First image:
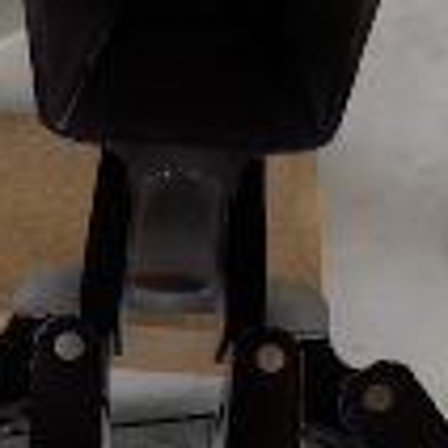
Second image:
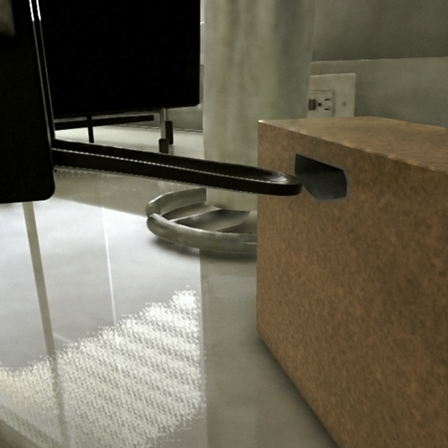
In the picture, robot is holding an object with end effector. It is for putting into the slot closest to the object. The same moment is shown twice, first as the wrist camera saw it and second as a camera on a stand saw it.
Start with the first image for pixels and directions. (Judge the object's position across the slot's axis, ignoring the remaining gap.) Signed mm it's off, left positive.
1.0 mm

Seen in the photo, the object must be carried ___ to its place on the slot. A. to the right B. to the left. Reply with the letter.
A

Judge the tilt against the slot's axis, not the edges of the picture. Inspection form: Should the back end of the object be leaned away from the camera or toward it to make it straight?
The back end should be leaned 8° away from the camera.

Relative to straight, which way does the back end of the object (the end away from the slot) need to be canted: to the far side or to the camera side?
Far side
